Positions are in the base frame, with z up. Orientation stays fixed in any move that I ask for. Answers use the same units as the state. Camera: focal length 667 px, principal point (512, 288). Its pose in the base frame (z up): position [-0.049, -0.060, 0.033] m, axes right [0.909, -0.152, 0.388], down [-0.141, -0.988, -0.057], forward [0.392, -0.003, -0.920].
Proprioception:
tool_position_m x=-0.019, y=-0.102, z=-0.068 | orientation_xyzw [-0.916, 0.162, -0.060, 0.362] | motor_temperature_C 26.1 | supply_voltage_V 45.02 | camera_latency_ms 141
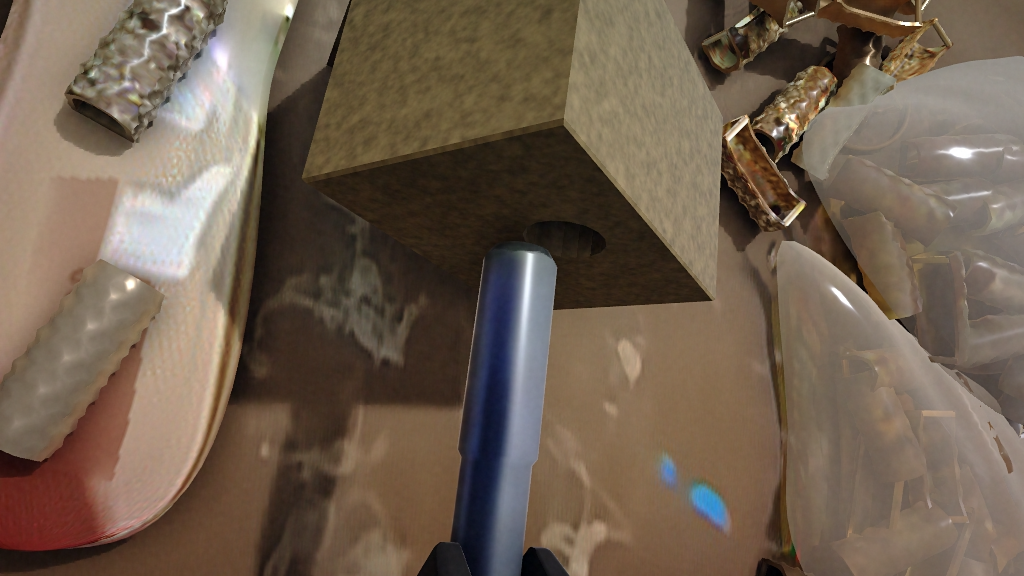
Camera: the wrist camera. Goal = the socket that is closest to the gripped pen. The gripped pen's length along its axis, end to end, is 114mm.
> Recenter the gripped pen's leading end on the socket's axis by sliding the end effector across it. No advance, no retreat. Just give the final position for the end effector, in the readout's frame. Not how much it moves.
x=-0.013, y=-0.104, z=-0.066
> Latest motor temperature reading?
26.1 C
